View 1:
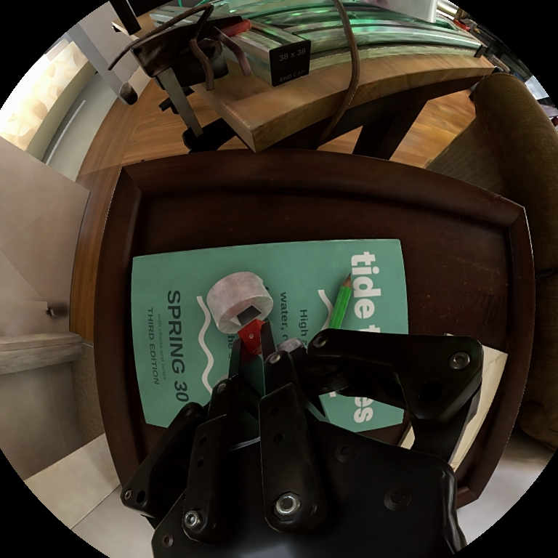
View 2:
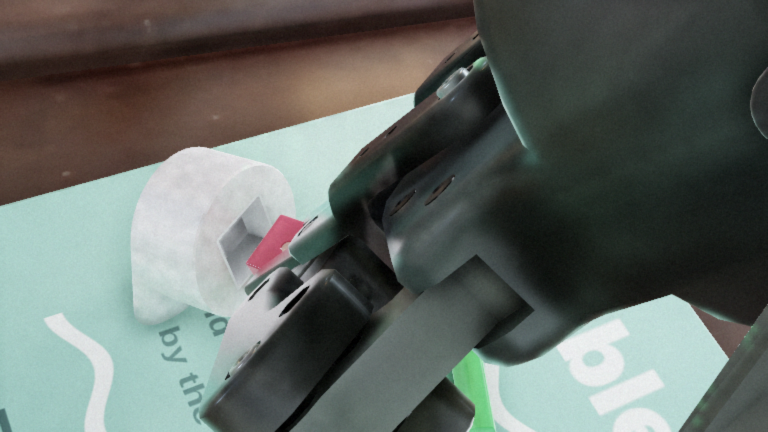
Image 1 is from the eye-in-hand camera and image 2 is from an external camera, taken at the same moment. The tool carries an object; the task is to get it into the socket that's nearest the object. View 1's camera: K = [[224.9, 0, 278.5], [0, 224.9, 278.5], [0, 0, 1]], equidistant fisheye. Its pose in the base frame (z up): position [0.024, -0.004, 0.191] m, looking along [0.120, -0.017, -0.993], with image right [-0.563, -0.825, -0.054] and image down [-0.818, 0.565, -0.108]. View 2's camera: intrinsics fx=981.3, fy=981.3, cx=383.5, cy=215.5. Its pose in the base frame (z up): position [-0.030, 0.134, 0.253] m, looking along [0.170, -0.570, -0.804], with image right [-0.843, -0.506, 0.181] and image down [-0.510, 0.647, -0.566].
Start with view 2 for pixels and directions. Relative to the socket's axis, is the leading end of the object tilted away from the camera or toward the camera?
Away
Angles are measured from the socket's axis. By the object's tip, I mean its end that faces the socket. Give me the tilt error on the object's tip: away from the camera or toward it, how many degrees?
Away from the camera, 2.7°
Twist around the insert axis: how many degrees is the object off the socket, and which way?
10.0°, counterclockwise
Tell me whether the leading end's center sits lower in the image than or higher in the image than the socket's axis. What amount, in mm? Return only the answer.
Lower, 1.3 mm
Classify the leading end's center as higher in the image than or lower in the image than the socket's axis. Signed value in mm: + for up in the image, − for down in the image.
-1.3
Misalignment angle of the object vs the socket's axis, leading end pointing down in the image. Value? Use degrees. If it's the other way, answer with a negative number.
-2.1
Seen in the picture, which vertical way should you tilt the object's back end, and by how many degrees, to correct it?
Up, 2.1°
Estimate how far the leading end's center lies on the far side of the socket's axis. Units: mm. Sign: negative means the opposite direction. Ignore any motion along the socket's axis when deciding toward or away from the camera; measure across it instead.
1.6
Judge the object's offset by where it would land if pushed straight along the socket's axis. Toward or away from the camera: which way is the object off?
Away from the camera
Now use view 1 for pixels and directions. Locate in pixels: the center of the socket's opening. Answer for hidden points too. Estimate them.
(246, 316)
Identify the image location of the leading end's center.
(252, 327)
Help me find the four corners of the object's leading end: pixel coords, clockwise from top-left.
(236, 331), (255, 317), (268, 322), (250, 335)
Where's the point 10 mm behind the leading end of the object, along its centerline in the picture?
(259, 341)
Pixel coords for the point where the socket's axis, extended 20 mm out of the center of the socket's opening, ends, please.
(261, 344)
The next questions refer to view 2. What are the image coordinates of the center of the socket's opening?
(248, 241)
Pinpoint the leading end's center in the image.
(274, 255)
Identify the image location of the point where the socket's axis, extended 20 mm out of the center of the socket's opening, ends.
(317, 263)
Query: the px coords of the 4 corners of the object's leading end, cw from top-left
(280, 213), (303, 249), (269, 297), (244, 263)
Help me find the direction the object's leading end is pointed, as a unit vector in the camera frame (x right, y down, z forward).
[-0.81, -0.26, 0.52]
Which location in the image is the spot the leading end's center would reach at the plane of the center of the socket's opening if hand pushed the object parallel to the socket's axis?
(250, 248)
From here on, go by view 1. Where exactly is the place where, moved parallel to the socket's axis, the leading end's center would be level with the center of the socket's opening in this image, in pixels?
(247, 317)
